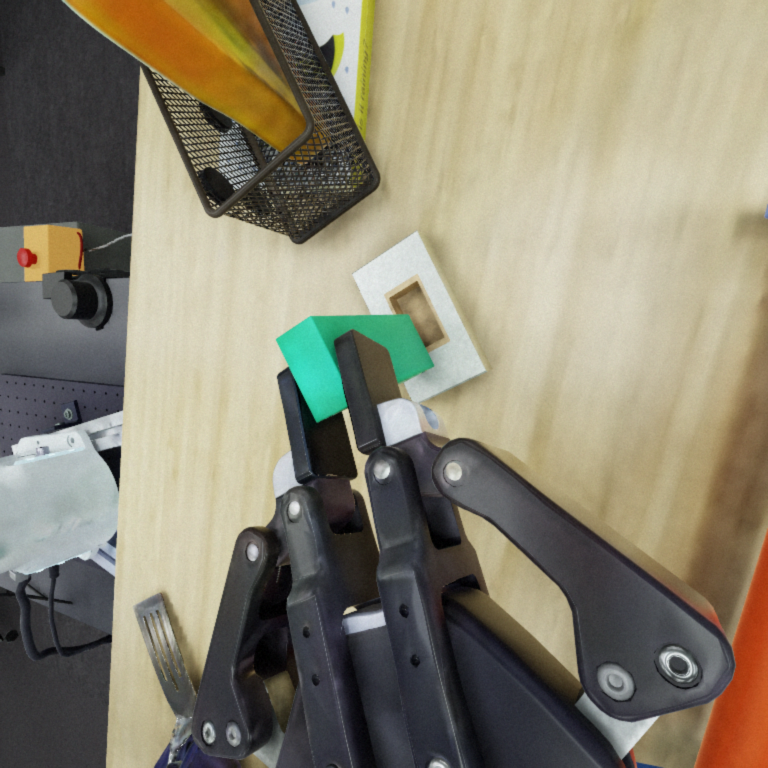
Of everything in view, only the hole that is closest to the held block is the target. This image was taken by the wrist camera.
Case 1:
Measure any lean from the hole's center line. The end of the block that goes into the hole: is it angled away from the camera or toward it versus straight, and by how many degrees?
Away from the camera, 2°
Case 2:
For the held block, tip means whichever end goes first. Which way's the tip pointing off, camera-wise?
Away from the camera.
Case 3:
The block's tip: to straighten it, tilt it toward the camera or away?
Toward, by 2°.
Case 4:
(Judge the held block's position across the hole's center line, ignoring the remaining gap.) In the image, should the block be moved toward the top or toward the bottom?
Top
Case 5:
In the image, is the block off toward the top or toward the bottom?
Bottom
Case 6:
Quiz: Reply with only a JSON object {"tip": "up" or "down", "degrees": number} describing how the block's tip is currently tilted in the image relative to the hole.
{"tip": "up", "degrees": 3}
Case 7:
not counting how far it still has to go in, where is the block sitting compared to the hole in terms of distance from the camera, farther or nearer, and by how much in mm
farther, 2.1 mm
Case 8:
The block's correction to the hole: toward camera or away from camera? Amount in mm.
Toward camera, 2.1 mm.
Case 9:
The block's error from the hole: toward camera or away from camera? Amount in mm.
Away from camera, 2.1 mm.
